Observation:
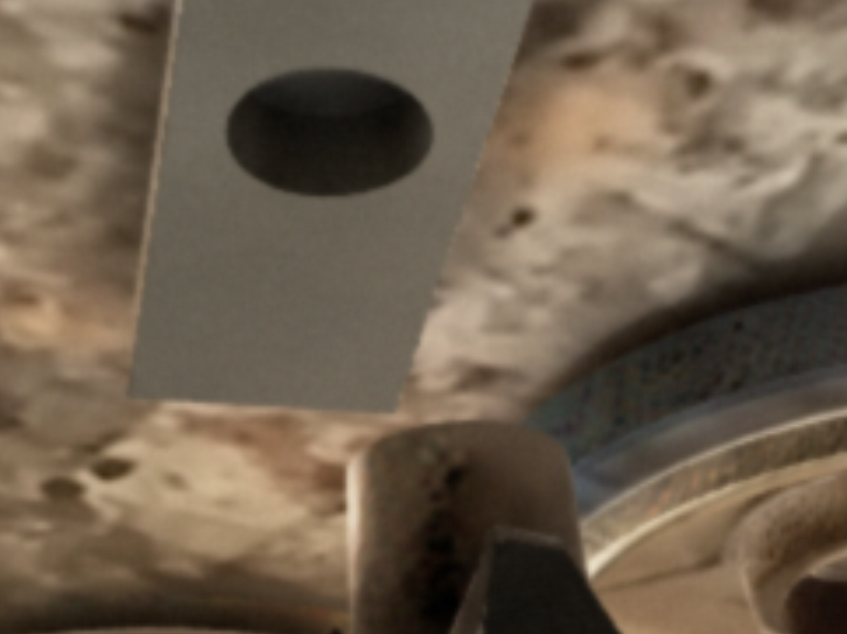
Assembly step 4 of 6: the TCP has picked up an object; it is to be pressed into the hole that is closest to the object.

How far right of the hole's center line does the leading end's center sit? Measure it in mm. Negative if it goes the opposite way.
9.5

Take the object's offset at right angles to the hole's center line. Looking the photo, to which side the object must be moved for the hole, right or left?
Left

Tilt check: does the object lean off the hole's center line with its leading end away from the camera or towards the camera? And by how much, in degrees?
6° towards

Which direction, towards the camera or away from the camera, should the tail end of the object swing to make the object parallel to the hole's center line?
towards
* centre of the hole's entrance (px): (330, 135)
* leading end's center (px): (458, 469)
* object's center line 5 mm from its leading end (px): (462, 530)
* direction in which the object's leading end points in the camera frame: [-0.09, -0.80, 0.60]
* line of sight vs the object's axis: 65°
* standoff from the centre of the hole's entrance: 34.9 mm
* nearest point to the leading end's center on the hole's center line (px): (334, 476)
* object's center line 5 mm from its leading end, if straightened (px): (462, 527)
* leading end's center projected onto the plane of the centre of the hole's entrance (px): (436, 130)
